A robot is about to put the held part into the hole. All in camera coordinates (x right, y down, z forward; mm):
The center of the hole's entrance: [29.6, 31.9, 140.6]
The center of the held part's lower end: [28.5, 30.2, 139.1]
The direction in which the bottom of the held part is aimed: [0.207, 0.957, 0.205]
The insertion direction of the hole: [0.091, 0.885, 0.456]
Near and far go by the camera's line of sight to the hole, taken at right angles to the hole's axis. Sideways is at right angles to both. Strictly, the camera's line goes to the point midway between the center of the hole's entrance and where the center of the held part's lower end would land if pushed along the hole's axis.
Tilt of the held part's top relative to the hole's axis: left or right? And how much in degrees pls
left, 10 degrees
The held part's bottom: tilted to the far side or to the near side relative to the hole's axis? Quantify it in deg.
near side, 13 degrees
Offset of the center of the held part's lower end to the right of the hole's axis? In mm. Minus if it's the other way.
-0.8
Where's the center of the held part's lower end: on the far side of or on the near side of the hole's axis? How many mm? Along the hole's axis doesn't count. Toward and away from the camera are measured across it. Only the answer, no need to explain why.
near side, 0.7 mm
